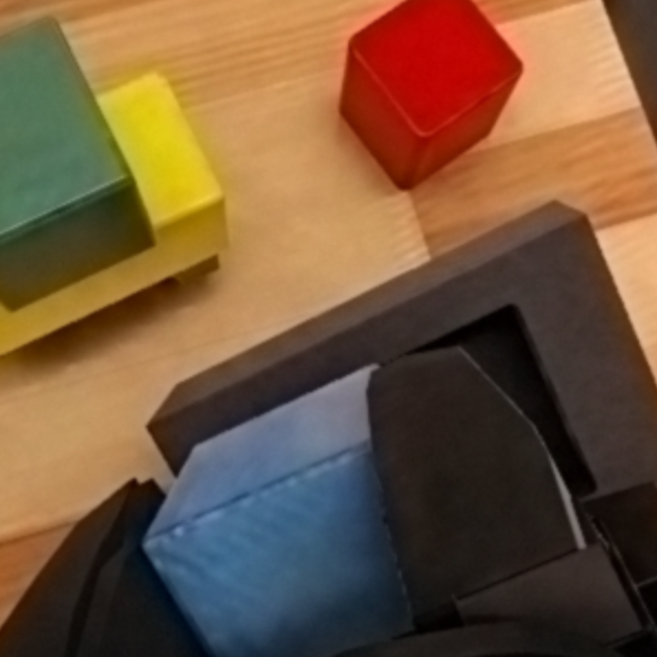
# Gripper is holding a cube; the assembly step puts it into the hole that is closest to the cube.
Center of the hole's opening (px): (456, 443)
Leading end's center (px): (328, 490)
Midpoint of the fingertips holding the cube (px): (301, 495)
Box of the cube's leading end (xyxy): [191, 359, 465, 607]
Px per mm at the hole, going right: 6.3
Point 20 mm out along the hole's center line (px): (469, 493)
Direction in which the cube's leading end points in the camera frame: [0.09, -0.33, 0.94]
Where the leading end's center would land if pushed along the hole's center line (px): (334, 443)
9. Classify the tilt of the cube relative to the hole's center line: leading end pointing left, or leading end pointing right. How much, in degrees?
Right, 1°
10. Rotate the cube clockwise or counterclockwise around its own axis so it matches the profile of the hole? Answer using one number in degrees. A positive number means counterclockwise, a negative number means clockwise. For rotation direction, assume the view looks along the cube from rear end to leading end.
1
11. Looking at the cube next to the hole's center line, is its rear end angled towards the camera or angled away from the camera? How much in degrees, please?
Away, 1°
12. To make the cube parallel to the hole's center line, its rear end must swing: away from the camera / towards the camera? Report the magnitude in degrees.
Towards, 1°
